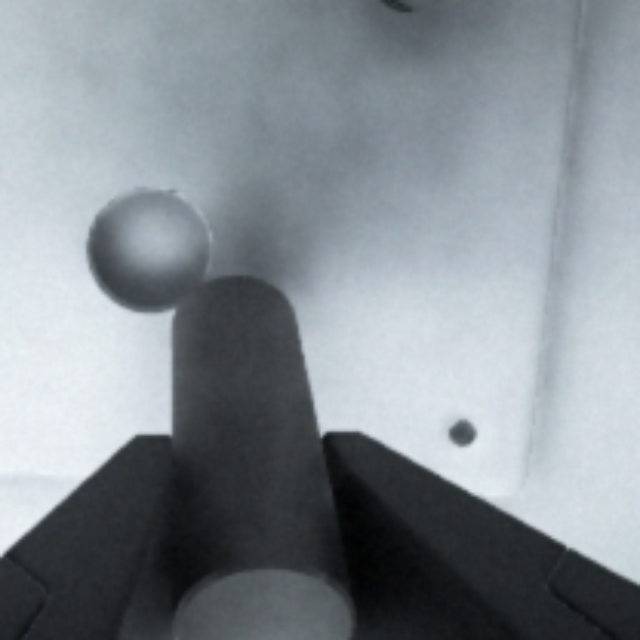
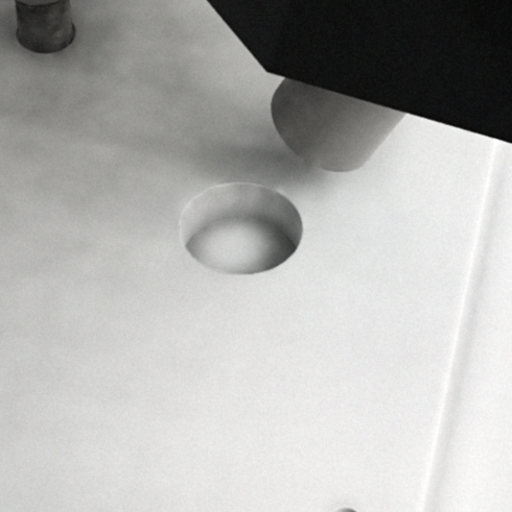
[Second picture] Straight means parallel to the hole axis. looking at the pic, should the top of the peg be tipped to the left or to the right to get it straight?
left
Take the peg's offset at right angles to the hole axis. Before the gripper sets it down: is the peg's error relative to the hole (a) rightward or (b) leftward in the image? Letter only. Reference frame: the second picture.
a
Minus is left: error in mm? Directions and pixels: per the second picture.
10.7 mm
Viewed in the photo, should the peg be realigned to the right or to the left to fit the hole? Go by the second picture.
Left
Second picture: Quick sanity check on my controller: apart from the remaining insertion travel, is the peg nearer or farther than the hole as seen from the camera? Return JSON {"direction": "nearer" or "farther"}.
{"direction": "farther"}
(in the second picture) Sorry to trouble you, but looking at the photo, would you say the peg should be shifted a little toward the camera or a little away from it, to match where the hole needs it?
toward
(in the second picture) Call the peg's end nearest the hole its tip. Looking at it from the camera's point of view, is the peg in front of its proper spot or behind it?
behind
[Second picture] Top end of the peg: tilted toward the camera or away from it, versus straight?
Toward
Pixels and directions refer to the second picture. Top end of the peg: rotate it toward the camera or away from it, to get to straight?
Away
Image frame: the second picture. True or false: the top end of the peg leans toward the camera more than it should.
True
